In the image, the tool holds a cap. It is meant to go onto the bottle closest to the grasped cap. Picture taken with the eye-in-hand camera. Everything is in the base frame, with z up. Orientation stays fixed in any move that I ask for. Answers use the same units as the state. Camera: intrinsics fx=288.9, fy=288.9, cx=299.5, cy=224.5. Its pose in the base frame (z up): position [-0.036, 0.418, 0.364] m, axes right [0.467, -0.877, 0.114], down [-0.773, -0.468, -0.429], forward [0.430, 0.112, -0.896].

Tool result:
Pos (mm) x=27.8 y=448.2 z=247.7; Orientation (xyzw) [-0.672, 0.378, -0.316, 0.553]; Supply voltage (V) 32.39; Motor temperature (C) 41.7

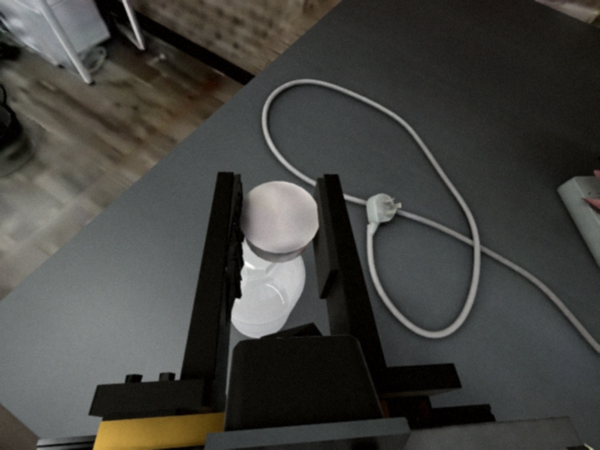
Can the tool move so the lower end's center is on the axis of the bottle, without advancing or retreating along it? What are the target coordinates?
x=25.2 y=459.3 z=247.7

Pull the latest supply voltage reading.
32.39 V

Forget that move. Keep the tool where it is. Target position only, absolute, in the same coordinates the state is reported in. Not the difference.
x=27.8 y=448.2 z=247.7
